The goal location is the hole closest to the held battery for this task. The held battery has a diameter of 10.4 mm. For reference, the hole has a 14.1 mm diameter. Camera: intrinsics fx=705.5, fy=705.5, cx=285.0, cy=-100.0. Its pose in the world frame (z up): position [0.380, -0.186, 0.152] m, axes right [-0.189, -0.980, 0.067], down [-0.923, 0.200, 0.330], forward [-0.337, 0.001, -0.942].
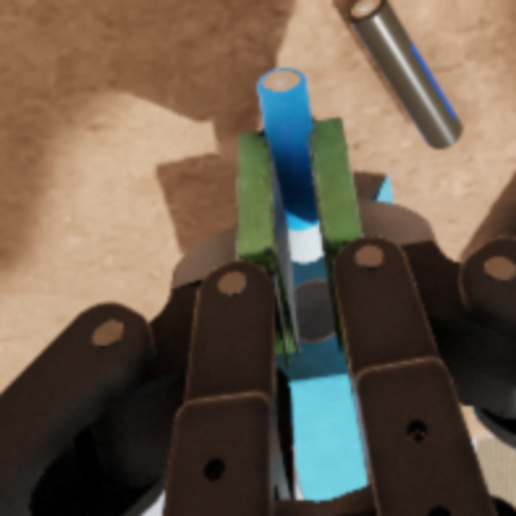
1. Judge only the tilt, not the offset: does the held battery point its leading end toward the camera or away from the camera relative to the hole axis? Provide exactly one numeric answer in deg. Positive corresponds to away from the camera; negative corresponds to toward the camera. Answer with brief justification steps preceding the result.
Leading end at (306, 245)
30 mm back along its center line: (289, 134)
If it were straight, that would be at (280, 138)
The difference has a component of 2.4 px away from the camera
At about 3.02 px/mm, that's 2.4 / 3.02 = 0.8 mm
Its tail end leans asin(0.8 / 30) = 2° that way, so its leading end points toward the camera
So: -2
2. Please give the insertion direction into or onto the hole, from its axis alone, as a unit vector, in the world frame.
[-1.00, 0.00, 0.00]
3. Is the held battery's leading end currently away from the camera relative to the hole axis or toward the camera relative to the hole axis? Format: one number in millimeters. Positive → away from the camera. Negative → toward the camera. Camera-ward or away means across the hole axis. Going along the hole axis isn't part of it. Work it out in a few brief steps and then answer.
Leading end at (306, 245), hole at (315, 309)
Gap along the axis ≈ 9.3 mm
Pushed straight in, it lands at (313, 276)
Its miss has a component of 32.2 px away from the camera
Scale that way ≈ 3.79 px/mm
Offset = 32.2 / 3.79 = 8.5 mm
So: 8.5
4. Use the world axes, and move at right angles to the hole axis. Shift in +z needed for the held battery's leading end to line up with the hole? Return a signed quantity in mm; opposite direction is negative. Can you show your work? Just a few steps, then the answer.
Move right ≈ -1.4 mm, along [0.00, -1.00, -0.10]
Move away from the camera ≈ -8.5 mm, along [0.00, 0.10, -1.00]
z: -1.4 × -0.1 + -8.5 × -1.0 = 8.6 mm
So: 8.6
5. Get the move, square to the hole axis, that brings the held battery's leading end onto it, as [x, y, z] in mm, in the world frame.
[0.0, 0.5, 8.6]
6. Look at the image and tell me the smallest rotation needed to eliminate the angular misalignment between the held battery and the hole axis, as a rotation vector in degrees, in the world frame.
[0, -2, 4]
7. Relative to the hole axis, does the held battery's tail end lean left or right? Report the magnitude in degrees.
4° right
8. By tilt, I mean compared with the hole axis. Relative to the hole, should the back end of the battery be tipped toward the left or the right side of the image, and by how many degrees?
Toward the left side, 4 degrees
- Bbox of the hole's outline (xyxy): [283, 281, 346, 339]
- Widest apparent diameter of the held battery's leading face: 46 px
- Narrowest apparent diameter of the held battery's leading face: 35 px
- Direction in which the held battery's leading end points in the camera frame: [0.13, 0.94, 0.30]
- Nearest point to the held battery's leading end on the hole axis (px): (307, 277)
